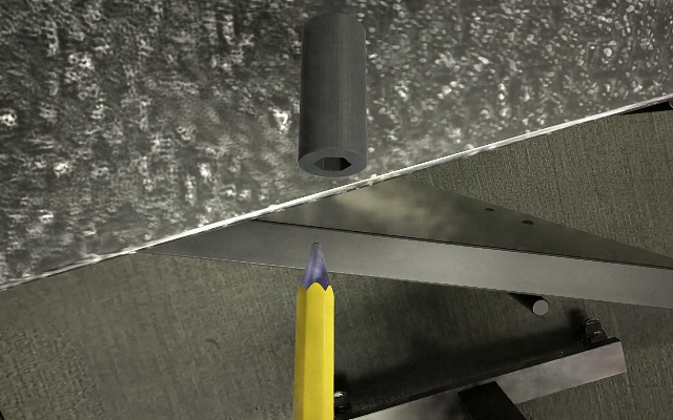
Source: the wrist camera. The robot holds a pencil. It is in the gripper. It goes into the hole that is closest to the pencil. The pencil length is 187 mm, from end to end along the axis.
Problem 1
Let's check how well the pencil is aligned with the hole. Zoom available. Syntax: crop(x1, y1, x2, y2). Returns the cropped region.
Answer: crop(180, 60, 470, 350)
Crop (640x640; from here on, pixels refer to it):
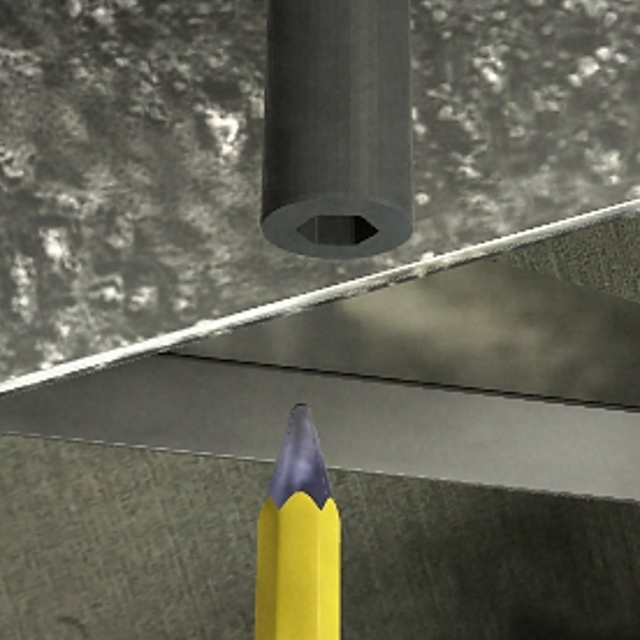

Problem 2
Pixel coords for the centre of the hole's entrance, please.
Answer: (337, 230)

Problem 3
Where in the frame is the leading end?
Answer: (301, 405)

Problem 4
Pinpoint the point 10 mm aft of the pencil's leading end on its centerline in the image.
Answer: (299, 503)

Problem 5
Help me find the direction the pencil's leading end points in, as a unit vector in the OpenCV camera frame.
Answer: [0.00, -0.90, 0.44]

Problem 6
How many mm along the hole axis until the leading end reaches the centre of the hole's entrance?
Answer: 20 mm

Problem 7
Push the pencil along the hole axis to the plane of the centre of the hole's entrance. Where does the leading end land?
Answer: (304, 216)

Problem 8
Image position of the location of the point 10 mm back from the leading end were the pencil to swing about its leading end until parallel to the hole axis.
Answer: (299, 506)

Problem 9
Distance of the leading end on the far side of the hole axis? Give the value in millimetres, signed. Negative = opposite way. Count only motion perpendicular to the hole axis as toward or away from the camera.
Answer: -3

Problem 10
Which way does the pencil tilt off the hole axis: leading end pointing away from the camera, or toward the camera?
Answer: away

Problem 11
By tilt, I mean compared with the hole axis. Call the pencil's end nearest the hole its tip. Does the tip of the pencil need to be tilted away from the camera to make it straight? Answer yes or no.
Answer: no

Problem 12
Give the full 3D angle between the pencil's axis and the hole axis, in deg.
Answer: 7
